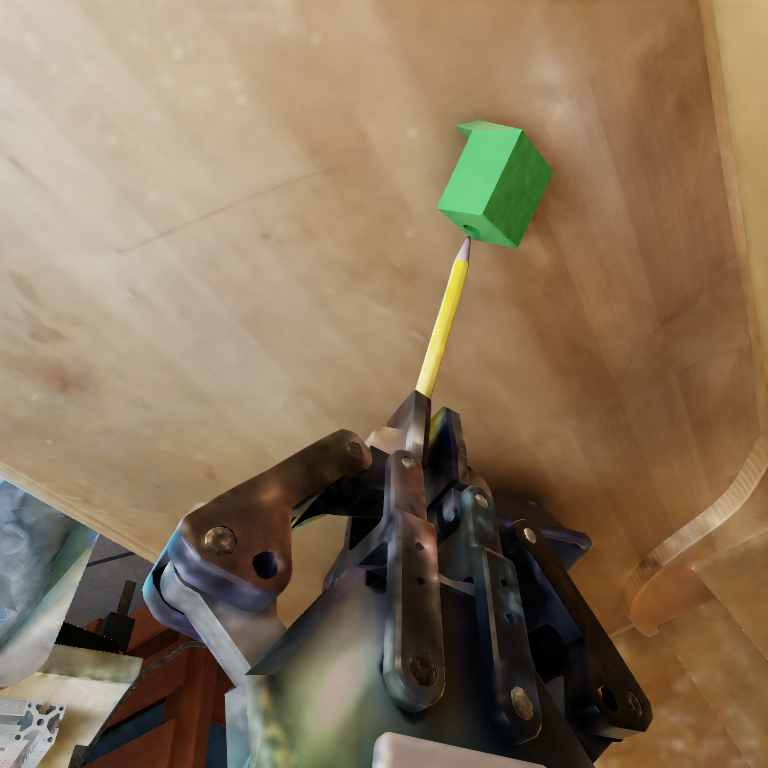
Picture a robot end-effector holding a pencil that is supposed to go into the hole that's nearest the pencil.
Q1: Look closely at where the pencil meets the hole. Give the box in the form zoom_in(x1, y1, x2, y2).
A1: zoom_in(430, 200, 530, 300)
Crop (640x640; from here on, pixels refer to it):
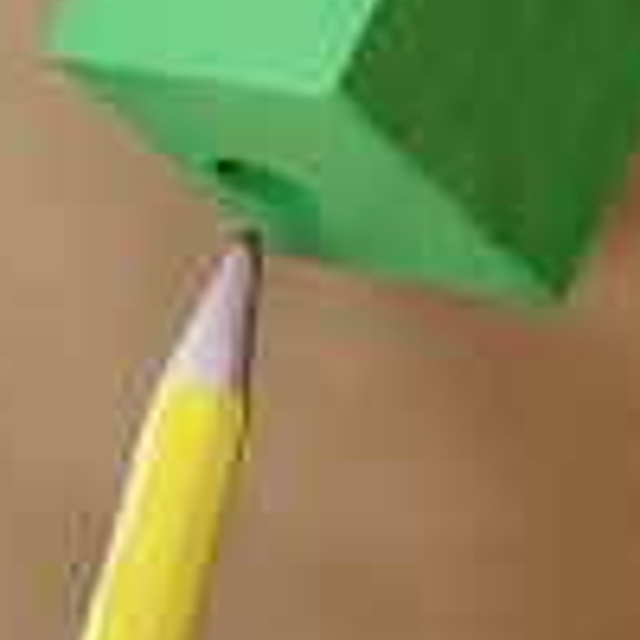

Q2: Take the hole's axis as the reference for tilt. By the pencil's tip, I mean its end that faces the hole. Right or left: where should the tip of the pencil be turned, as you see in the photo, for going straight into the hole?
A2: right

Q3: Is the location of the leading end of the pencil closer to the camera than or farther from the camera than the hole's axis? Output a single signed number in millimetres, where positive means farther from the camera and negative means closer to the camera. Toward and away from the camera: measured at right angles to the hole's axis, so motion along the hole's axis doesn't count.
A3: 5

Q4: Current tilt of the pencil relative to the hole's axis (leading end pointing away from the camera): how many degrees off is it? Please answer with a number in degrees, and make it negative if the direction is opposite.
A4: 25

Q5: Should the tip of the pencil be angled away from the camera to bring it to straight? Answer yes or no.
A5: no

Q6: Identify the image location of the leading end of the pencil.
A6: [250, 236]

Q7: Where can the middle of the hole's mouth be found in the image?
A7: [266, 187]

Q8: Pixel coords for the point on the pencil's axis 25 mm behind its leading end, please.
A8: [165, 514]

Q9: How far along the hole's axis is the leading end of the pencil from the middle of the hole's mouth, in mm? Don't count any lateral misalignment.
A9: 2 mm

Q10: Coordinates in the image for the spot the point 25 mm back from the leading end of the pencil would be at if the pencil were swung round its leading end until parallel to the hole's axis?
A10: [102, 549]

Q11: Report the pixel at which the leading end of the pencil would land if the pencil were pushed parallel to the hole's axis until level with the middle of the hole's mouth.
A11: [264, 207]

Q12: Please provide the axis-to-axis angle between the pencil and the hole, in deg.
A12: 26°
